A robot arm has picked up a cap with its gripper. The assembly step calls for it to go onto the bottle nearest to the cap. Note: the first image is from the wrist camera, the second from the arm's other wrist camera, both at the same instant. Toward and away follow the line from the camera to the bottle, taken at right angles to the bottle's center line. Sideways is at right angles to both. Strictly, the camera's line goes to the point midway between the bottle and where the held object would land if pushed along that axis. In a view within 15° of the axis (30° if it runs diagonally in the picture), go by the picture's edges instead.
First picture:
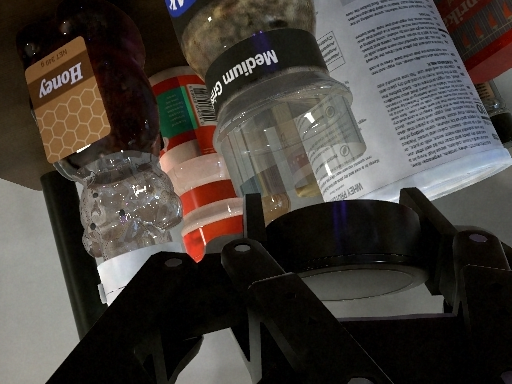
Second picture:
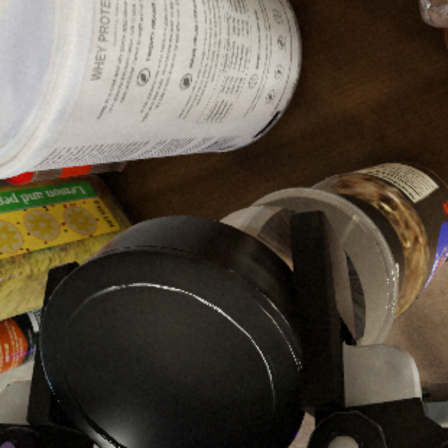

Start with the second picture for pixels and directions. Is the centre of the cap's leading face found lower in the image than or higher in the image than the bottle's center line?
Higher

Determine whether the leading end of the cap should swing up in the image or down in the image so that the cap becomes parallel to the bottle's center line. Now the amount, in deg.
Down, 17°

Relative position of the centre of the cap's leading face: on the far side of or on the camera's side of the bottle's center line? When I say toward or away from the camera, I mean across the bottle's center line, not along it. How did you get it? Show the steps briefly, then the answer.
The second picture: leading end at (193, 333), bottle at (301, 286)
The first picture: leading end at (338, 230), bottle at (284, 128)
Let g be the gap along the axis, d the offset away from the second picture's camera, and s the offset downward in the second picture
s ≈ -3.1 mm
In the second picture it looks 24.1 mm out along the axis: 0.5 g + 0.87 d + 0.02 s = 24.1
In the first picture it looks 38.7 mm out along the axis: 0.95 g - 0.06 d - 0.31 s = 38.7
Solving: g = 40.0 mm, d = 4.8 mm
Answer: Far side

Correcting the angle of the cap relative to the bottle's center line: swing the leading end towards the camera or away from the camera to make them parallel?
Towards
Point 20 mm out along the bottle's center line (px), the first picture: (303, 180)
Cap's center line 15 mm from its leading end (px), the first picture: (344, 273)
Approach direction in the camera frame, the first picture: [-0.32, -0.92, 0.21]
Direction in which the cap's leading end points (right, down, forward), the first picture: [-0.04, -0.90, 0.43]
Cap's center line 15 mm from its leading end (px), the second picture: (169, 373)
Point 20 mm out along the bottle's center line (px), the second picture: (264, 308)
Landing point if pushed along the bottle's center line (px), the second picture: (282, 284)
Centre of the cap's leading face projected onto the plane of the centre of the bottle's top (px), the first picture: (299, 125)

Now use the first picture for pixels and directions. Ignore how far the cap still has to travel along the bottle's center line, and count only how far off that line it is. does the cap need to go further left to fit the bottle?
yes

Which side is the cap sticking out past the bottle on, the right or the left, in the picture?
right

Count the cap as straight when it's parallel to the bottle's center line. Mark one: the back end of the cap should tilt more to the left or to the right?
right

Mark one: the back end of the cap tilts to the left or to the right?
left
